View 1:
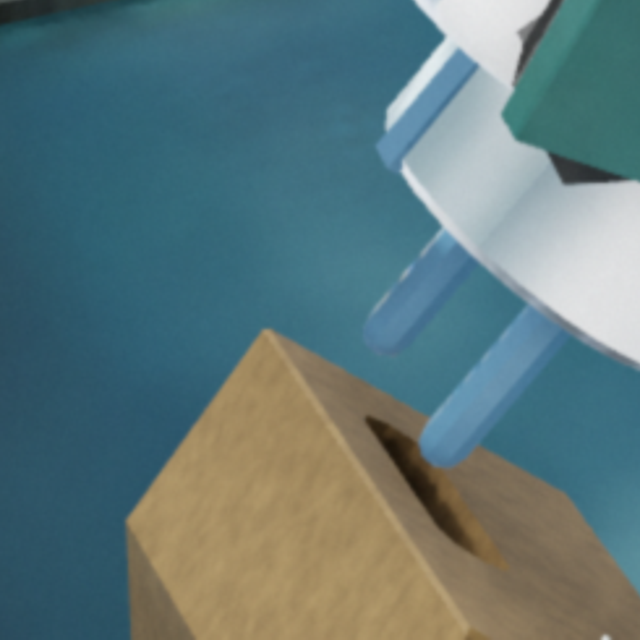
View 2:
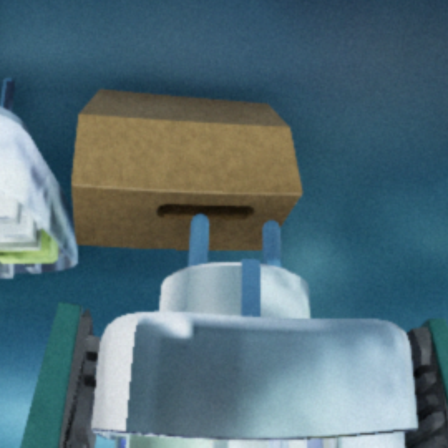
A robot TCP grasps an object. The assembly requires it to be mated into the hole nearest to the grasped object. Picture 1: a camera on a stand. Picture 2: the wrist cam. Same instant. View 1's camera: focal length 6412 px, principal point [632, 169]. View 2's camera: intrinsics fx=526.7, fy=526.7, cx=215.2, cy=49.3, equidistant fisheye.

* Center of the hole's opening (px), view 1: [435, 491]
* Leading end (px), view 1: [401, 403]
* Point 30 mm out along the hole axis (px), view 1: [629, 224]
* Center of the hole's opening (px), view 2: [206, 212]
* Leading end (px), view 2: [236, 218]
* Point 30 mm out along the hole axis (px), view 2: [214, 317]
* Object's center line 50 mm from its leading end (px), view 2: [232, 408]
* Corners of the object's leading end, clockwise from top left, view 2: [194, 211], [279, 218], [275, 225], [192, 218]
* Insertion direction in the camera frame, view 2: [-0.07, -0.71, 0.70]
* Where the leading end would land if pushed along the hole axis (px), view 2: [234, 206]
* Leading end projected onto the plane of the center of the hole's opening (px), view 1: [376, 437]
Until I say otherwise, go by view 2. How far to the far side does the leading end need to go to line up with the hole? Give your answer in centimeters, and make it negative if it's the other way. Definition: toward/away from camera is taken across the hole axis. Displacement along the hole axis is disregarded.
+0.24
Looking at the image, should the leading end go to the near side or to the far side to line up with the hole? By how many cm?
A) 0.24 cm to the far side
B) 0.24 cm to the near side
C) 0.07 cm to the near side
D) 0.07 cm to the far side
A
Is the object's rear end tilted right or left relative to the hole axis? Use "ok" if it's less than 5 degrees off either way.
Left
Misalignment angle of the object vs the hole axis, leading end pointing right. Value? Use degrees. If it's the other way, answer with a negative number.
+6
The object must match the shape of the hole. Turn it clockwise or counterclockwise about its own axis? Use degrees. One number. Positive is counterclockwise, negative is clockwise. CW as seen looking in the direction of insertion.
-2
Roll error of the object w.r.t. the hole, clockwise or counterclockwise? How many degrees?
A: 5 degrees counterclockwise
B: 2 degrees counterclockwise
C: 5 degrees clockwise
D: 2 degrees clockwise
B
